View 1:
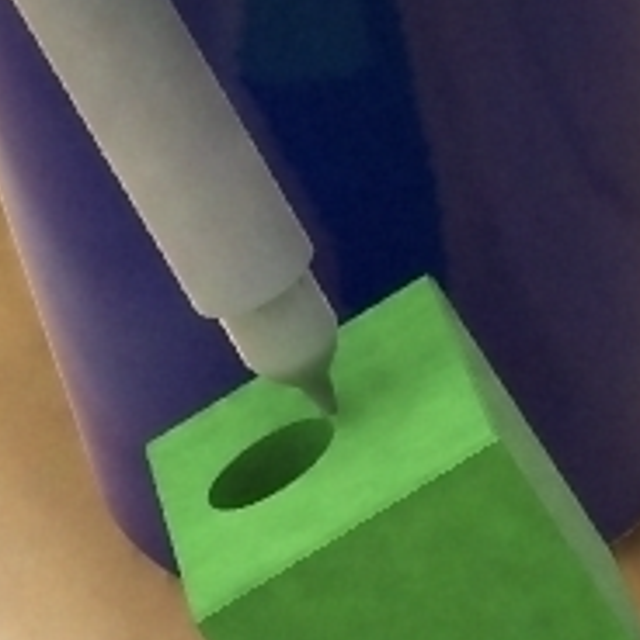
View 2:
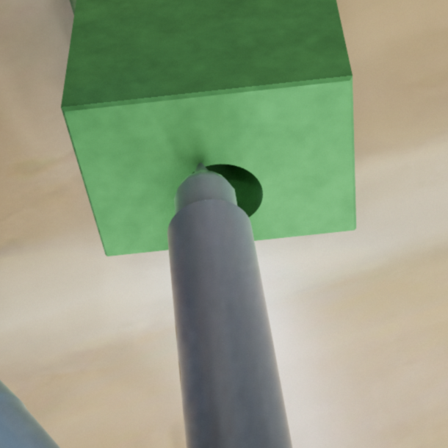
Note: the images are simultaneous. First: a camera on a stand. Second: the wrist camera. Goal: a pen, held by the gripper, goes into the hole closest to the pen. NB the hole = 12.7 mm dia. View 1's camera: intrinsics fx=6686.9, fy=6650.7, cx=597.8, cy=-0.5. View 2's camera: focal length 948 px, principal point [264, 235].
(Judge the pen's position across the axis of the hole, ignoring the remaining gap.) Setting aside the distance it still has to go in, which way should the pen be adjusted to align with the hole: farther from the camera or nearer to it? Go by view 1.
Nearer

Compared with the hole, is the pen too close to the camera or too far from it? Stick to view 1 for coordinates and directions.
Too far

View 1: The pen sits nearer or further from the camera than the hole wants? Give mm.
Further, 1.6 mm.

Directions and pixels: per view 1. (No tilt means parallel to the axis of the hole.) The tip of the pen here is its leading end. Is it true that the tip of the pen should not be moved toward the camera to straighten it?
No

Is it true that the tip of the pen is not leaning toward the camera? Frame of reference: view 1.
Yes

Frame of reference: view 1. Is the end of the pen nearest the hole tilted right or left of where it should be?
left

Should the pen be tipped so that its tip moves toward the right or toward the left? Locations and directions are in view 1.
Its tip should move toward the right.

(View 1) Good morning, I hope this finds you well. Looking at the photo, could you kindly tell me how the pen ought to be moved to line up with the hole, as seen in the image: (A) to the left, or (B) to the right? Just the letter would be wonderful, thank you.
A
